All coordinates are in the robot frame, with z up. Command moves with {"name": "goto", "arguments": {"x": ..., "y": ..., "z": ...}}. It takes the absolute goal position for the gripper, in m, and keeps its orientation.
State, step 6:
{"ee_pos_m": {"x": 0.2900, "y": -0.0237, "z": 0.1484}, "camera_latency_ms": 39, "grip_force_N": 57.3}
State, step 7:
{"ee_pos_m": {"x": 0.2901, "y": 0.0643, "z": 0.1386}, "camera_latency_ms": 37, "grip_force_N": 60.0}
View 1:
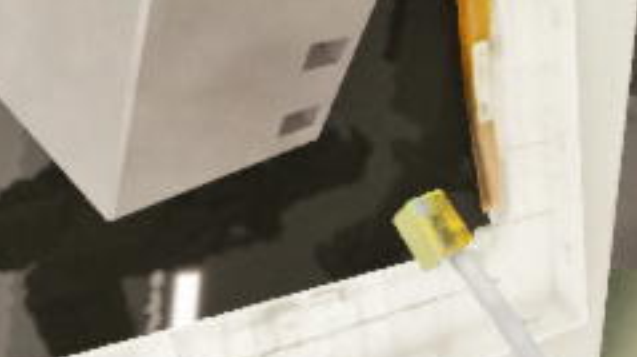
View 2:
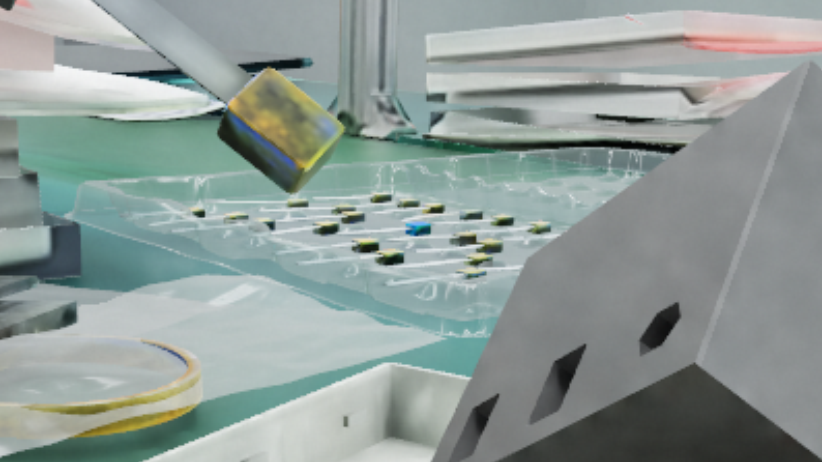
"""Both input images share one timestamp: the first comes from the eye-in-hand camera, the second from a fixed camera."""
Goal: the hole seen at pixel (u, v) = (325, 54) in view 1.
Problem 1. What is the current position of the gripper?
{"x": 0.2901, "y": 0.0643, "z": 0.1386}

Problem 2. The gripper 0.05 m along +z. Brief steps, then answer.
Now at {"x": 0.2901, "y": 0.0643, "z": 0.1386}
Move by {"x": 0.0000, "y": 0.0000, "z": 0.0500}
x: 0.2901 + 0.0000 = 0.2901
y: 0.0643 + 0.0000 = 0.0643
z: 0.1386 + 0.0500 = 0.1886
Answer: {"name": "goto", "arguments": {"x": 0.2901, "y": 0.0643, "z": 0.1886}}
